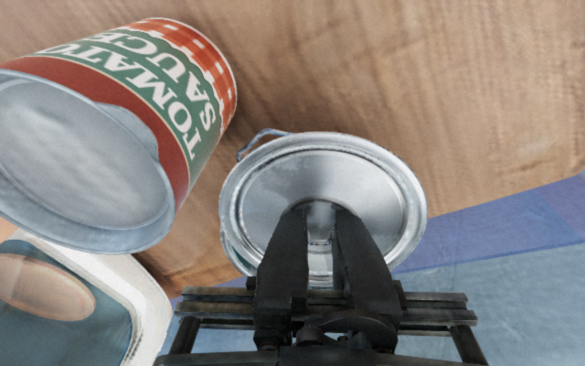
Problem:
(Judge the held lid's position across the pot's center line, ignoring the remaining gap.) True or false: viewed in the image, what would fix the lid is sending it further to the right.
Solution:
False
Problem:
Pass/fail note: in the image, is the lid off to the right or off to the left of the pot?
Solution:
Off to the right
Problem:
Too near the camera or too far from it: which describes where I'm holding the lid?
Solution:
Too near the camera.
